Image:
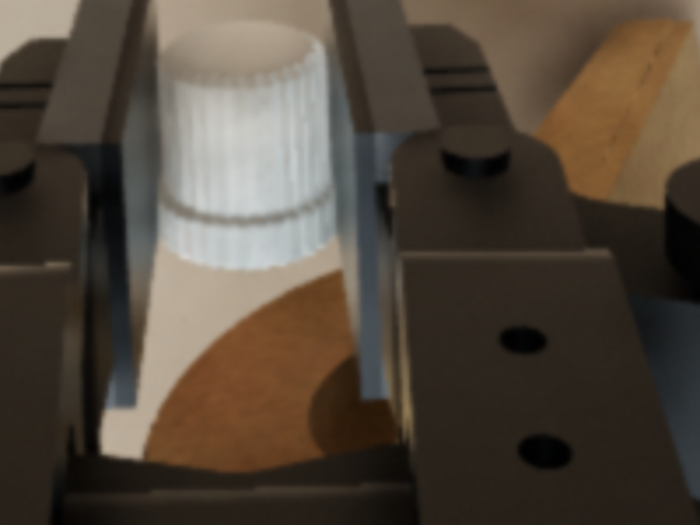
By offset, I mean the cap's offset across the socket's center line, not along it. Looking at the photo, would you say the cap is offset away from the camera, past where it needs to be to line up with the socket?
Yes
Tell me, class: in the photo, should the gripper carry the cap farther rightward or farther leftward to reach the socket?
It should carry it farther rightward.
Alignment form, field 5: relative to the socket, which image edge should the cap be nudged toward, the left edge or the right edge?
Right edge
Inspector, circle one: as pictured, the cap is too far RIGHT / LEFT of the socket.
Left
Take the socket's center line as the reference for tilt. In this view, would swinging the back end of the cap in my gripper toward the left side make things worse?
No
